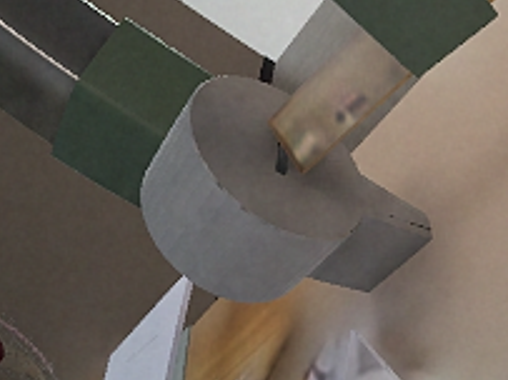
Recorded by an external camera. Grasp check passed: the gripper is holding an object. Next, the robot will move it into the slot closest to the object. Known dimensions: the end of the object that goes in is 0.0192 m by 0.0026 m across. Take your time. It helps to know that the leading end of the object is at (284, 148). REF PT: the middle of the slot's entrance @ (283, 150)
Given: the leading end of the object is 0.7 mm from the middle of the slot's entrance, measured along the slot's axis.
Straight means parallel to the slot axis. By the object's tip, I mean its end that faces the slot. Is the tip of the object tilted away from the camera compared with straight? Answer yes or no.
no
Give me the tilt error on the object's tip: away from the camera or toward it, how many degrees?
Toward the camera, 4°
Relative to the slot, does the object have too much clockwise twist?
No.
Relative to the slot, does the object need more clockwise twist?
Yes.
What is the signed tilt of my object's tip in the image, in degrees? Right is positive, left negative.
-5°
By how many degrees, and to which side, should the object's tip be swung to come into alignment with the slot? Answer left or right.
5 degrees, right
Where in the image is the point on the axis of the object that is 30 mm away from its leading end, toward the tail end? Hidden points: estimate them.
(355, 78)
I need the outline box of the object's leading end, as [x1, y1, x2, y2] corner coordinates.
[266, 122, 303, 175]
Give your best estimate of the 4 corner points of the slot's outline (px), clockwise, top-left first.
(281, 126), (290, 132), (286, 176), (275, 171)
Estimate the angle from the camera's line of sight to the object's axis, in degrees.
60°
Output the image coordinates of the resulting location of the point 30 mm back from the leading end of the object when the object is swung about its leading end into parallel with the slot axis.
(346, 74)
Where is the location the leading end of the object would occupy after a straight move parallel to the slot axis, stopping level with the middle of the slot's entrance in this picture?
(283, 149)
